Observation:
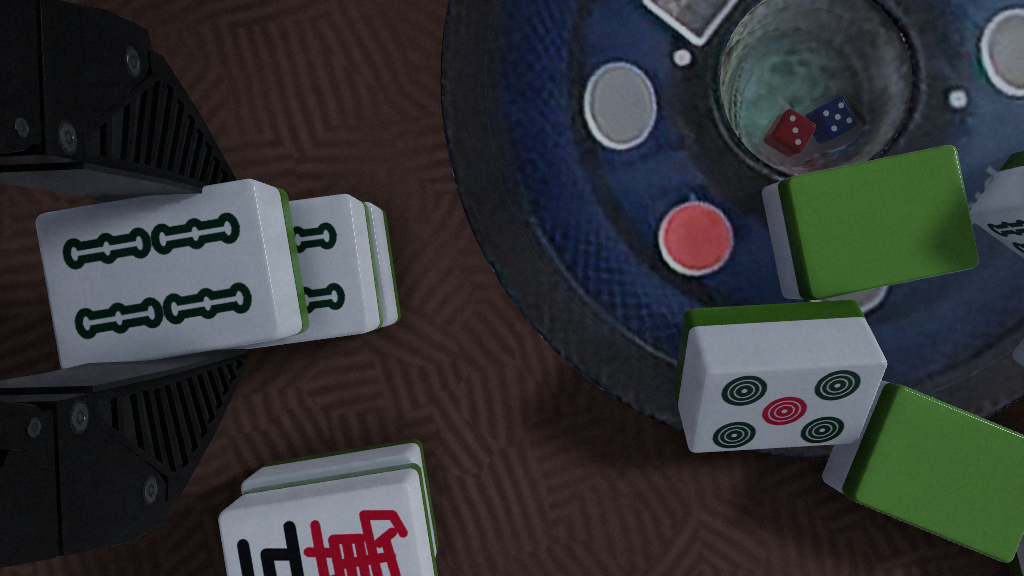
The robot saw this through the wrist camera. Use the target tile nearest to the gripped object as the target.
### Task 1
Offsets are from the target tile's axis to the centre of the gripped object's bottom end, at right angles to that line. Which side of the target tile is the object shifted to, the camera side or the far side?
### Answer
The far side, 14.3 mm.
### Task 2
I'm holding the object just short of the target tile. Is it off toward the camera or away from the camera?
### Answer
It's off away from the camera.
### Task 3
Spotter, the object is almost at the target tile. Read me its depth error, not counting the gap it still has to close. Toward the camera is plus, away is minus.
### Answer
-14.3 mm
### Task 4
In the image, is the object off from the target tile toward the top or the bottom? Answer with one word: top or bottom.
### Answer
bottom
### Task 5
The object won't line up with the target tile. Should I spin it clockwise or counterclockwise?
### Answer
Spin it 2° clockwise.
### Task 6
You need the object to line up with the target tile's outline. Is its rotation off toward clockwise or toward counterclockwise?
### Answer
It's off toward counterclockwise.
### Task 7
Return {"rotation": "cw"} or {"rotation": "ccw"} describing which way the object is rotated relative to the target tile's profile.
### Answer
{"rotation": "ccw"}
